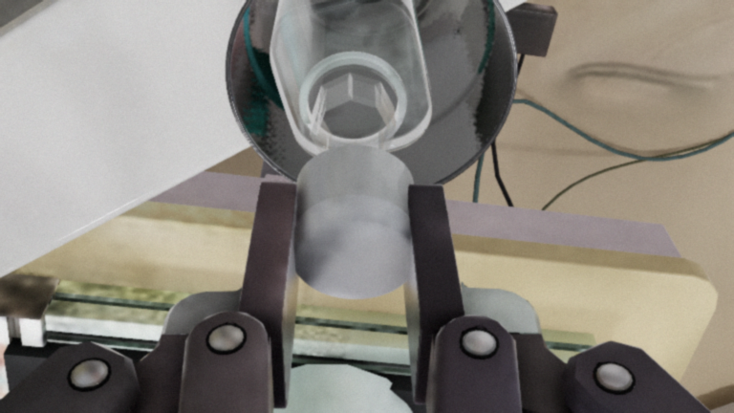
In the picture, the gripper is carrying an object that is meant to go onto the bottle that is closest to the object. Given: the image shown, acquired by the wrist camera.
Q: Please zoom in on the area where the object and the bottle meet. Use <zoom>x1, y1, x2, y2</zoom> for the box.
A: <zoom>180, 40, 460, 320</zoom>
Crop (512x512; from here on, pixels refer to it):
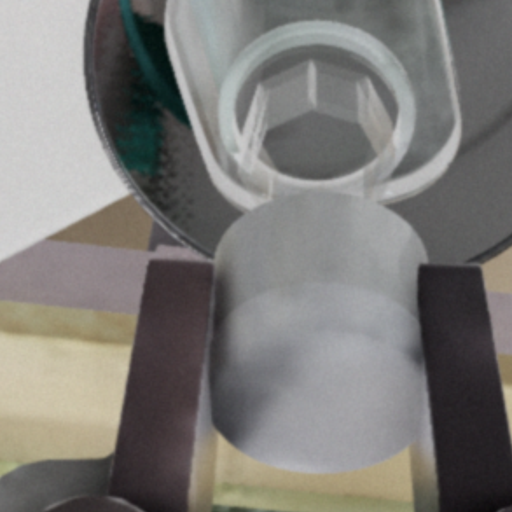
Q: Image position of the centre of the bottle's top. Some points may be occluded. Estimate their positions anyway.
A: [316, 169]
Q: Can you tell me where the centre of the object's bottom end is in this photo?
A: [320, 269]
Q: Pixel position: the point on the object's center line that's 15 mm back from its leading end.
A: [320, 375]
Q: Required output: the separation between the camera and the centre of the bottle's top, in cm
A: 17.0 cm
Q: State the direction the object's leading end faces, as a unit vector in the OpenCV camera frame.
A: [-0.01, -0.73, 0.68]
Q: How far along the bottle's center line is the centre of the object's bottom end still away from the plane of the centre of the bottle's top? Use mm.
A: 17 mm
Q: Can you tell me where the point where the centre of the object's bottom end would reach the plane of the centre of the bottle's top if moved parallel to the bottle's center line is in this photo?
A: [320, 190]
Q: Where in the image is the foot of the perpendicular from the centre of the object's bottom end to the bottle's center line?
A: [317, 246]
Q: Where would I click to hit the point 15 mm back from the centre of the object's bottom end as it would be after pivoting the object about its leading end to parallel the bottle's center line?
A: [321, 351]
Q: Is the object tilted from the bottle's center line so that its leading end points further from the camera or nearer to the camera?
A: nearer
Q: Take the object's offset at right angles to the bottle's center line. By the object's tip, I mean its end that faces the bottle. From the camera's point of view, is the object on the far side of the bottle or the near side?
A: The far side
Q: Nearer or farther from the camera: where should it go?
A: nearer
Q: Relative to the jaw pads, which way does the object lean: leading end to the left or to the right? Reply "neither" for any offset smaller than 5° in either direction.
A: neither
